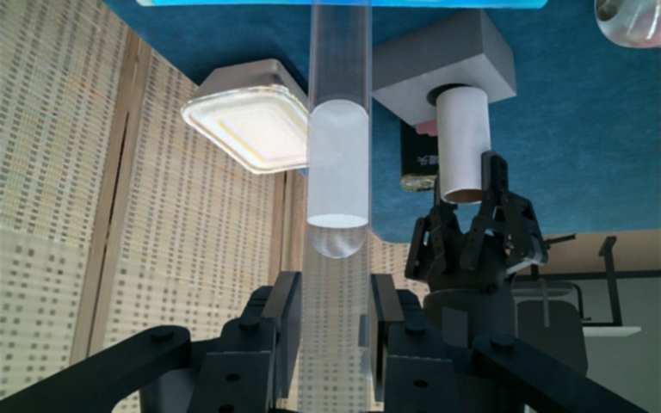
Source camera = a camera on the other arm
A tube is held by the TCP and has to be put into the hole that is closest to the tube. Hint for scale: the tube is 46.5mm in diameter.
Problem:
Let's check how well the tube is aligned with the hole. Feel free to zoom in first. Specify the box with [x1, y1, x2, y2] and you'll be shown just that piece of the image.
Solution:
[370, 40, 560, 230]
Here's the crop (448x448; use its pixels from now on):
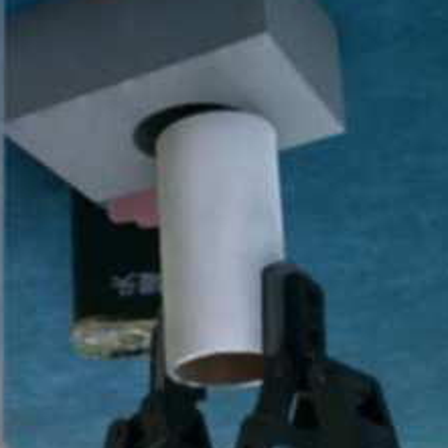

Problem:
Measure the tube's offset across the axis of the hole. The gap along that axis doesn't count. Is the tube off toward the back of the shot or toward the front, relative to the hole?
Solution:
Toward the back

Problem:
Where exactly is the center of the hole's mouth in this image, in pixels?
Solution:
[192, 133]

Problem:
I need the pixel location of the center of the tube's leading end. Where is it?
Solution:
[215, 141]

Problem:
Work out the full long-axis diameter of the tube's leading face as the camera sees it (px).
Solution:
119

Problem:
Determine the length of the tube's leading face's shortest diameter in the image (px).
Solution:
56

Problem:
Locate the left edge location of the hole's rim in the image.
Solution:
[131, 139]

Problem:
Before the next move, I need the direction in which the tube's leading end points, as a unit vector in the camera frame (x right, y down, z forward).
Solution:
[0.02, -0.95, 0.30]

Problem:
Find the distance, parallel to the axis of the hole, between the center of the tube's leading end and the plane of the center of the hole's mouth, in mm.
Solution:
2 mm

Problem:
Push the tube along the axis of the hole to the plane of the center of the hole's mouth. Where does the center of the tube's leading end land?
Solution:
[214, 137]
